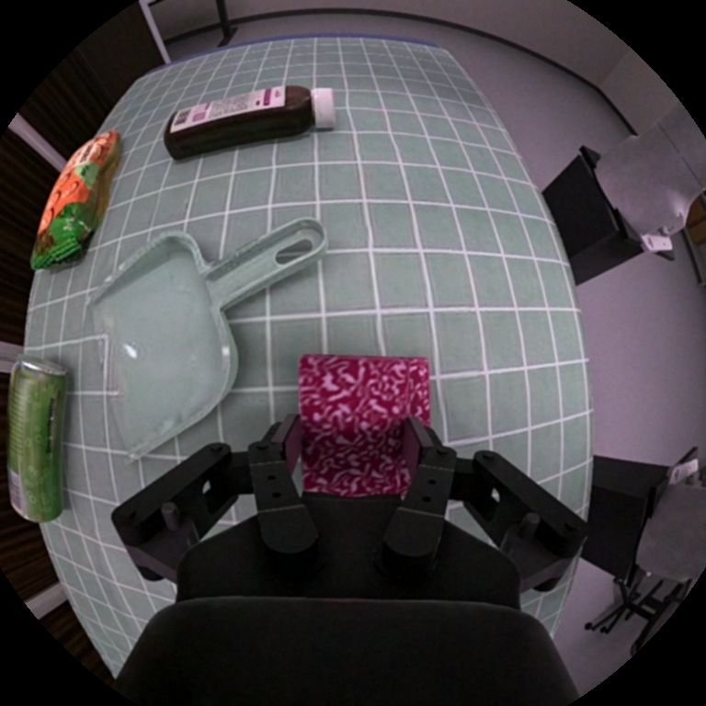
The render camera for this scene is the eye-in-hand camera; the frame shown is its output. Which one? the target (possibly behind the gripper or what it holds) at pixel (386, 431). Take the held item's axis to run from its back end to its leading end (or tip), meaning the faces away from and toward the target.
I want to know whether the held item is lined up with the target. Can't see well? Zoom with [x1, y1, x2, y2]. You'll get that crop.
[200, 290, 460, 550]
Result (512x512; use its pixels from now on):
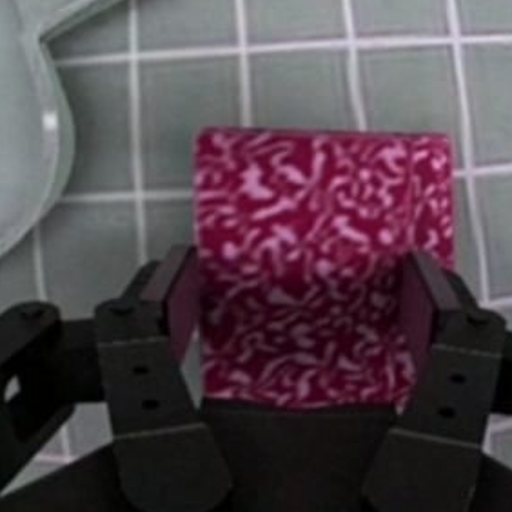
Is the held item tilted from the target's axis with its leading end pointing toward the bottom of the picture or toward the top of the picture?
up
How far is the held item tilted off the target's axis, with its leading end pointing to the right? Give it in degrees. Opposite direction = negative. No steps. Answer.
4
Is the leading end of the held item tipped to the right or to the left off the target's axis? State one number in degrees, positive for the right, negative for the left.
4
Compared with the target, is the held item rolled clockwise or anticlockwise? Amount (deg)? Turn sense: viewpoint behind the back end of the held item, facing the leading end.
1° clockwise
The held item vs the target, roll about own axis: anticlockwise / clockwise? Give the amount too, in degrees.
1° clockwise
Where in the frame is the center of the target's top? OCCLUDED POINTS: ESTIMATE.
(368,278)
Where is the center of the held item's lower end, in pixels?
(300,287)
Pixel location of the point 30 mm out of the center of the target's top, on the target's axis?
(389,292)
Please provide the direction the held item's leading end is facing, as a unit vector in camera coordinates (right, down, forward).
[0.01, -0.14, 0.99]
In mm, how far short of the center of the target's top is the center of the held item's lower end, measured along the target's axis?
Hard to tell when looking along the axis: about 4 to 23 mm. A side view would help.
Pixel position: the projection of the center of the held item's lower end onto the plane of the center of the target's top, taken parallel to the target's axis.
(296,278)
